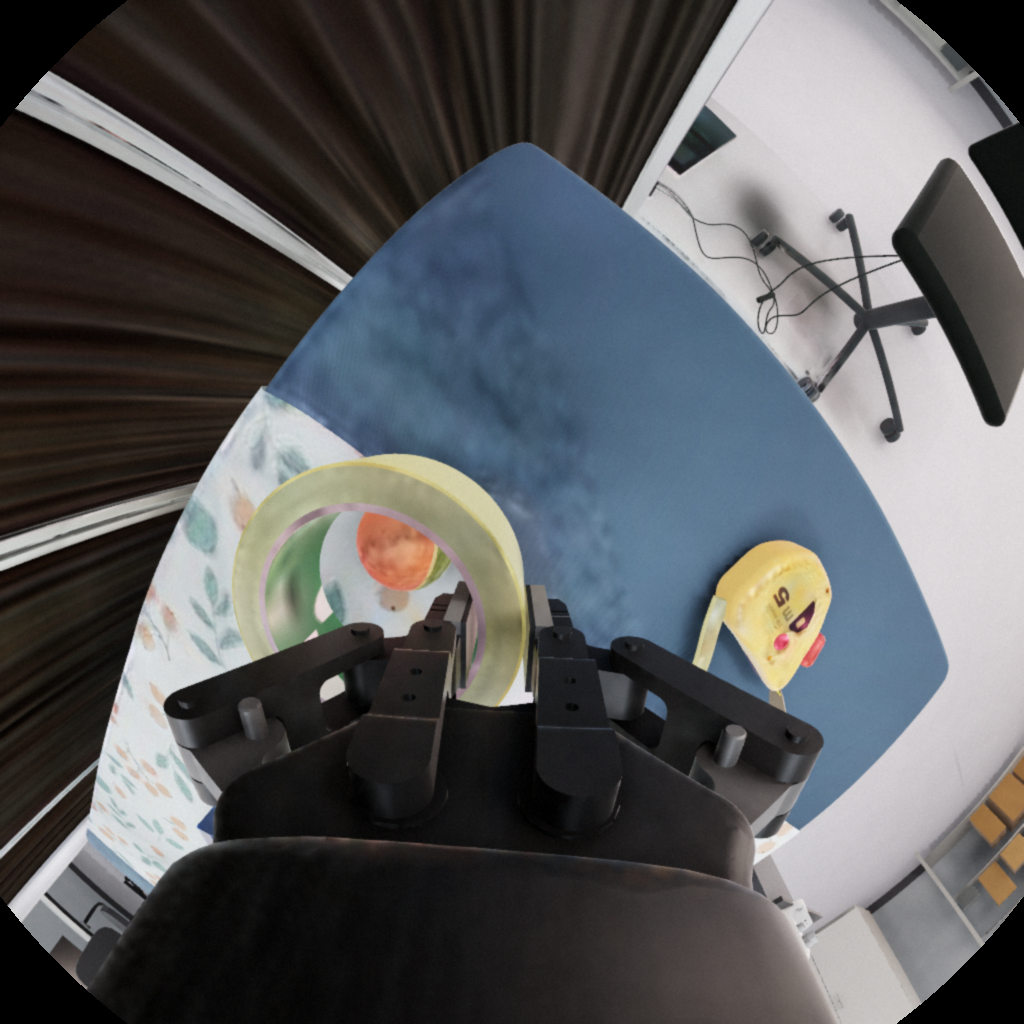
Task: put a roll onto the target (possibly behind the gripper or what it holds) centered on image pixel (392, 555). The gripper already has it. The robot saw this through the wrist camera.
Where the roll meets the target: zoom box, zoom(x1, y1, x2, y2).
zoom(190, 440, 560, 810)
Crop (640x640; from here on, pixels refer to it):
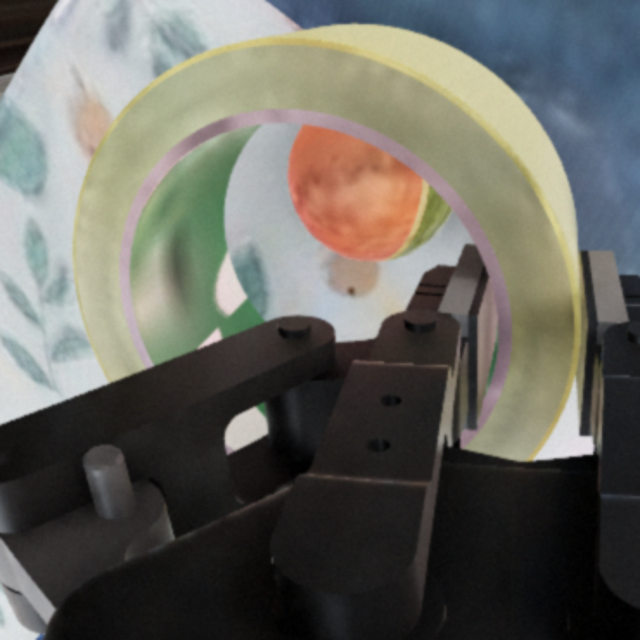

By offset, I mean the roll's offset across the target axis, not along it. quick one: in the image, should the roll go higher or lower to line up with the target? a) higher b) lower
a

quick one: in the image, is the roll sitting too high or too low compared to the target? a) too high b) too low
b
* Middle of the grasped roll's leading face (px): (362, 239)
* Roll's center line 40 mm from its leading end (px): (312, 304)
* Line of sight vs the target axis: 23.8°
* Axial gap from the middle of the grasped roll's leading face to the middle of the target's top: 10.3 mm
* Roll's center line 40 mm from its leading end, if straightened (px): (311, 309)
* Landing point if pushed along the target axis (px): (373, 226)
